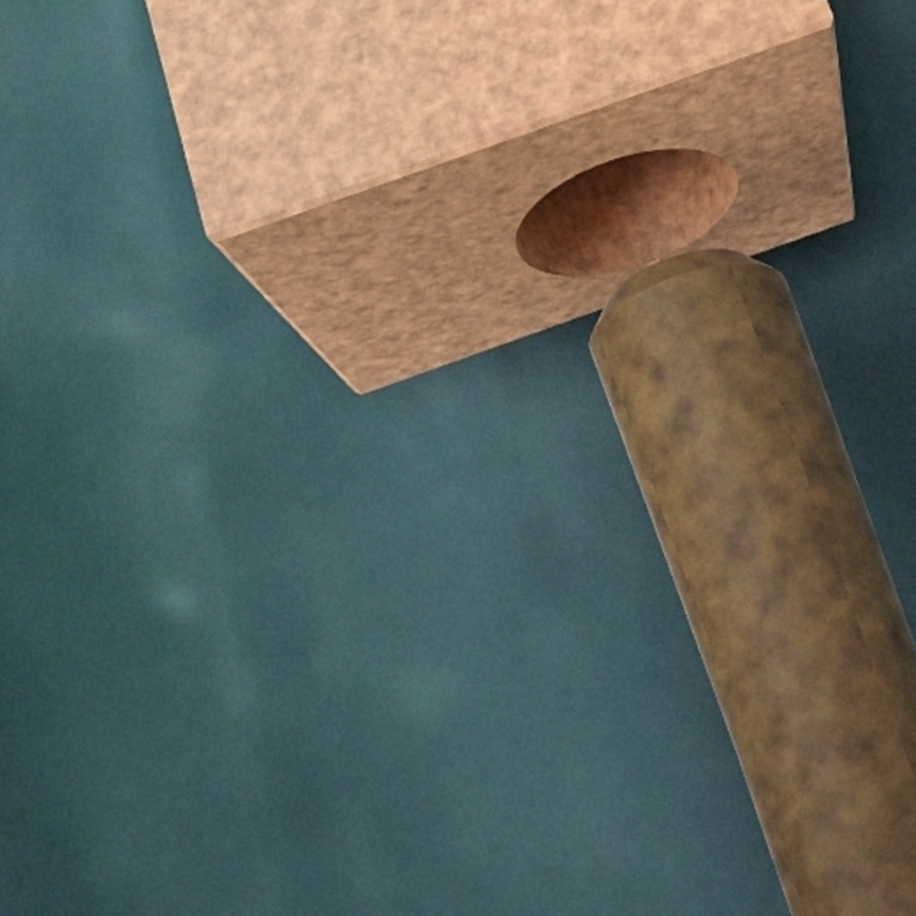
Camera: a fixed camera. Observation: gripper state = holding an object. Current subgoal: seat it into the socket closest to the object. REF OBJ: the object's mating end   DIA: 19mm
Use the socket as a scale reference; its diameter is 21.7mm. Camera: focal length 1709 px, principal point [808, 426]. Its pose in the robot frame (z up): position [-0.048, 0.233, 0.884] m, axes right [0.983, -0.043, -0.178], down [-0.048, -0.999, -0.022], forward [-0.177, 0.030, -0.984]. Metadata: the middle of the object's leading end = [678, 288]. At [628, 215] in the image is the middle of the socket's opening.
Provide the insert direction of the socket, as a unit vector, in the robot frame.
[-0.34, 0.91, -0.24]

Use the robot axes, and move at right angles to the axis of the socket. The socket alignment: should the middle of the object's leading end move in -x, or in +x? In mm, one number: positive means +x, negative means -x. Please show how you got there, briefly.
Move right ≈ -2.1 mm, along [0.93, 0.30, -0.21]
Move away from the camera ≈ 0.3 mm, along [-0.12, -0.30, -0.95]
x: -2.1 × 0.93 + 0.3 × -0.12 = -2.0 mm
=> -2.0

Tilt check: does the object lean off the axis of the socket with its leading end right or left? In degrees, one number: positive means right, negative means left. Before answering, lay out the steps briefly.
Leading end at [678, 288]
50 mm back along its center line: [868, 807]
If it were straight, that would be at [865, 807]
The difference has a component of 3.0 px right
At about 12.07 px/mm, that's 3.0 / 12.07 = 0.2 mm
Its back end leans asin(0.2 / 50) = 0° that way
=> 0

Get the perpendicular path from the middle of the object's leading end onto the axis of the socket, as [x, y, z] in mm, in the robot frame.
[-2.0, -0.7, 0.1]

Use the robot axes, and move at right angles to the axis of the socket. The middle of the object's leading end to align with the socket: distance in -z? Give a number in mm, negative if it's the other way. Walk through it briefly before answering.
Move right ≈ -2.1 mm, along [0.93, 0.30, -0.21]
Move away from the camera ≈ 0.3 mm, along [-0.12, -0.30, -0.95]
z: -2.1 × -0.21 + 0.3 × -0.95 = 0.2 mm
=> -0.2

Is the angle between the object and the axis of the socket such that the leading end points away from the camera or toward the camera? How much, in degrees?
1° toward

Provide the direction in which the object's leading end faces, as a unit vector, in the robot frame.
[-0.35, 0.91, -0.22]
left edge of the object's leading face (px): [593, 318]
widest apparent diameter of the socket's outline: 232 px
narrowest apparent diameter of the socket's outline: 109 px
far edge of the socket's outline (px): [646, 263]
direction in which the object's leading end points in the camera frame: [-0.34, -0.89, 0.31]
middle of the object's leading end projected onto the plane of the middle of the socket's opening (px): [648, 206]
